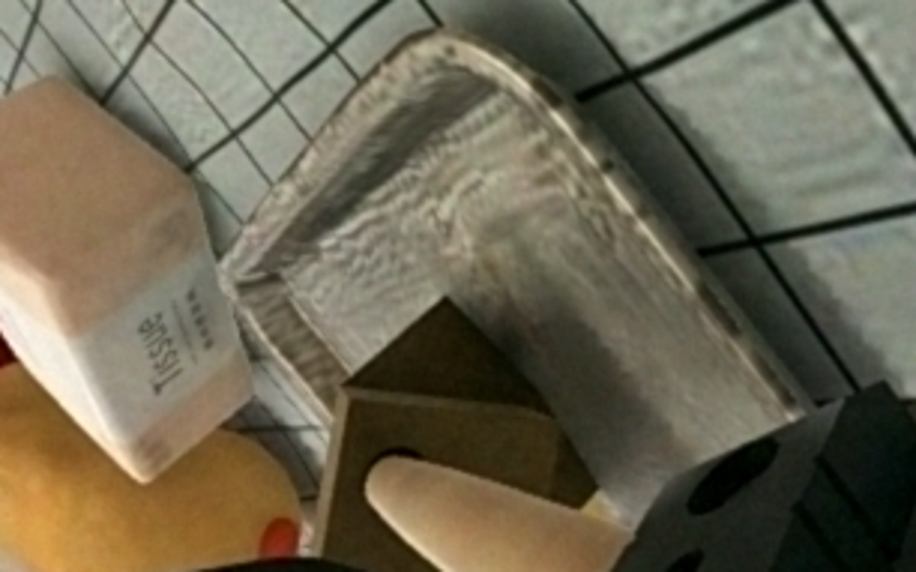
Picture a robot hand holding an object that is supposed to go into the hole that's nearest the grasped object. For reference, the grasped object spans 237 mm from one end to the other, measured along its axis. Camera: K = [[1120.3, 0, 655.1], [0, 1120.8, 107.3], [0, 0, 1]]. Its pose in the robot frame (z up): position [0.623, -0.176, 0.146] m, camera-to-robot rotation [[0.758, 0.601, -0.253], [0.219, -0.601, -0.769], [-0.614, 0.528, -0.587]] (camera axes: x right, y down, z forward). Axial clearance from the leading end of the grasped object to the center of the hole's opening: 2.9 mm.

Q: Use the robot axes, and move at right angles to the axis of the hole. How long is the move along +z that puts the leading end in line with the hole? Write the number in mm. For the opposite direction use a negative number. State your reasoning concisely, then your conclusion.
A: Move right ≈ 1.6 mm, along [0.68, -0.06, -0.73]
Move toward the bottom of the picture ≈ 0.3 mm, along [0.64, -0.45, 0.63]
z: 1.6 × -0.73 + 0.3 × 0.63 = -1.0 mm
=> -1.0
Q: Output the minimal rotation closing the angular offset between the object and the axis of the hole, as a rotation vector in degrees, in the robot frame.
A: [4, -2, 0]
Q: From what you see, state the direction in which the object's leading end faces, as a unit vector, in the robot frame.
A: [-0.38, -0.91, -0.19]
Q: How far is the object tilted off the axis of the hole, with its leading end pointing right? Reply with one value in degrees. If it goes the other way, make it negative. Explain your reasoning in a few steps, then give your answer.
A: Leading end at (393, 484)
50 mm back along its center line: (439, 509)
If it were straight, that would be at (420, 525)
The difference has a component of 18.4 px right
At about 5.93 px/mm, that's 18.4 / 5.93 = 3.1 mm
Its rear end leans asin(3.1 / 50) = 4° that way, so its leading end points left
=> -4
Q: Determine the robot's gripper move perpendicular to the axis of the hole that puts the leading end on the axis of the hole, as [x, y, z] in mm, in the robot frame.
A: [1.3, -0.2, -1.0]
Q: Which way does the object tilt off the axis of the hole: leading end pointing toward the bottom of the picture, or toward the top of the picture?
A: Down
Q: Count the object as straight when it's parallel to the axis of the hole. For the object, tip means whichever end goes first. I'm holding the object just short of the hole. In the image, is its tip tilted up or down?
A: Down
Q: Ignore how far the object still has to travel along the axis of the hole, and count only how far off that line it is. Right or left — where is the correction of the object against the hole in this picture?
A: Right
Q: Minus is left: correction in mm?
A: 1.6 mm
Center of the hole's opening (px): (400, 483)
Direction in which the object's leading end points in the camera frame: [-0.37, 0.22, 0.90]
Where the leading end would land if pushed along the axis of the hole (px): (392, 482)
